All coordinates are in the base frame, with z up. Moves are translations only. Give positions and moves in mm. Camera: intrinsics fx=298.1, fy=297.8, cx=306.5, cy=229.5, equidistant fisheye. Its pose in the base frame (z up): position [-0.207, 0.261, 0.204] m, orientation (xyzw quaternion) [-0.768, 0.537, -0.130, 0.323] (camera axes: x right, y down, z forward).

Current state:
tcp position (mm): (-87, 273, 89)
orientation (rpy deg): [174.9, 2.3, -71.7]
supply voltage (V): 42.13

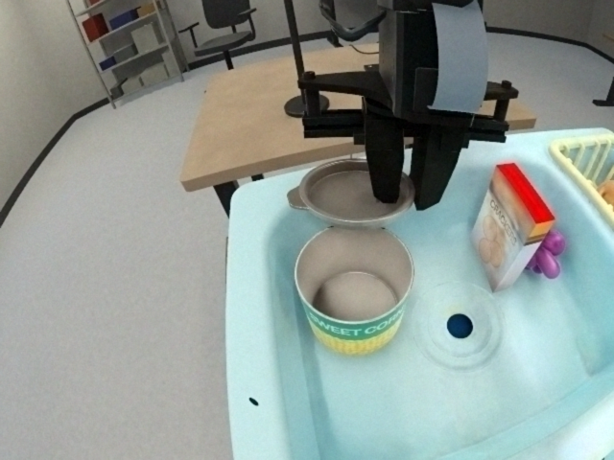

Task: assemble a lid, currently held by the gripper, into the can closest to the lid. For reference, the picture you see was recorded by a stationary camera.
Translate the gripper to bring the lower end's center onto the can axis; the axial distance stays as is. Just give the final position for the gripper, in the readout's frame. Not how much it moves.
(-124, 263, 89)

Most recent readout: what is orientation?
[174.9, 2.3, -71.7]

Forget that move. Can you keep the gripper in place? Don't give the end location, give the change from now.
(0, 0, 0)
